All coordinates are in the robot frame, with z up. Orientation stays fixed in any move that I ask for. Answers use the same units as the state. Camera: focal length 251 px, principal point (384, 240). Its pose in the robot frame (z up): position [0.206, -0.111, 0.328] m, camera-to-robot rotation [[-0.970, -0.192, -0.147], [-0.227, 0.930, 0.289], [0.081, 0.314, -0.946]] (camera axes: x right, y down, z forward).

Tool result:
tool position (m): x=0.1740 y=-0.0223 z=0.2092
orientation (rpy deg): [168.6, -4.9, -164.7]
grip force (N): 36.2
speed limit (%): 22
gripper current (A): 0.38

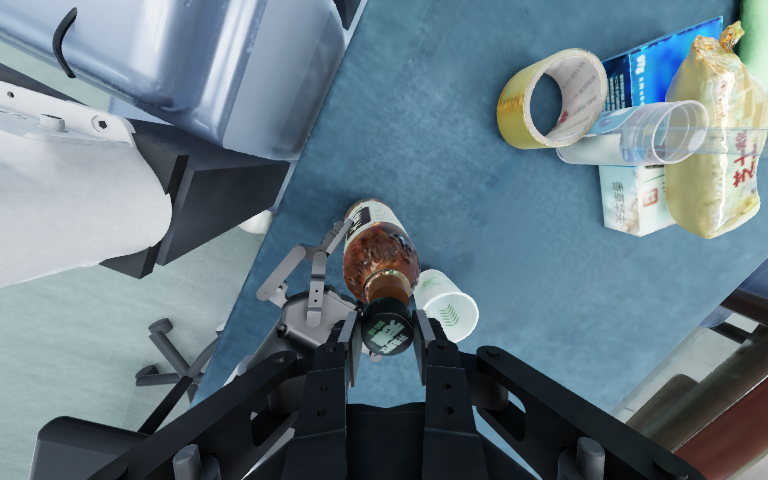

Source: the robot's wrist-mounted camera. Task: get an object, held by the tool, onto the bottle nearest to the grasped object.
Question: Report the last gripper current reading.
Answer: 0.38 A
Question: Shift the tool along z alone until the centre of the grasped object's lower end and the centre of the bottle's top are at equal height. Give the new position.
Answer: x=0.1740 y=-0.0223 z=0.2062
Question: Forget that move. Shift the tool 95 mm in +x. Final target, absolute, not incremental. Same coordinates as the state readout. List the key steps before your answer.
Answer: Now at x=0.1740 y=-0.0223 z=0.2092
Move by x=0.0950 y=0.0000 z=0.0000
x: 0.1740 + 0.0950 = 0.2690
y: -0.0223 + 0.0000 = -0.0223
z: 0.2092 + 0.0000 = 0.2092
=> x=0.2690 y=-0.0223 z=0.2092
